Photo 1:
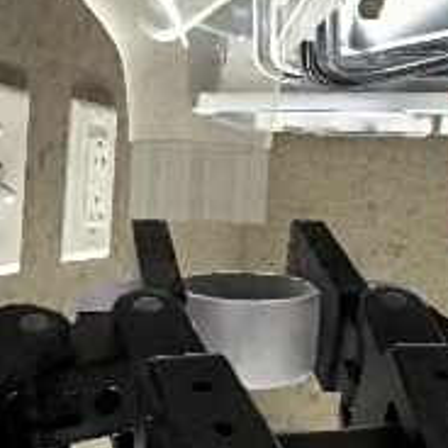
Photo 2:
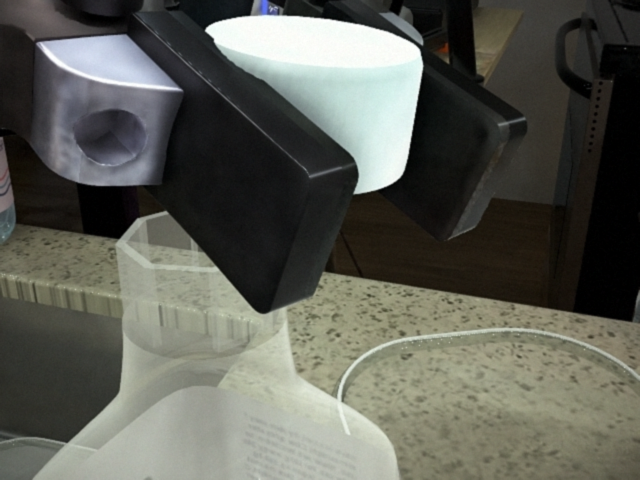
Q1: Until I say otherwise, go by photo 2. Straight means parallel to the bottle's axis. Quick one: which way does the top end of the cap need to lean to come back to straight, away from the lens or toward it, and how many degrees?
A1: Away from the lens, 3°

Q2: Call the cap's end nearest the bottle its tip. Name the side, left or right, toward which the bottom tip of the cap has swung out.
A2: left

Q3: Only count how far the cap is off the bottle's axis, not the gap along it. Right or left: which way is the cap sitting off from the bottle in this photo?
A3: right

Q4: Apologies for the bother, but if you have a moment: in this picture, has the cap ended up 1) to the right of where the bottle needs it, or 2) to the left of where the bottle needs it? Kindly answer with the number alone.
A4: 1
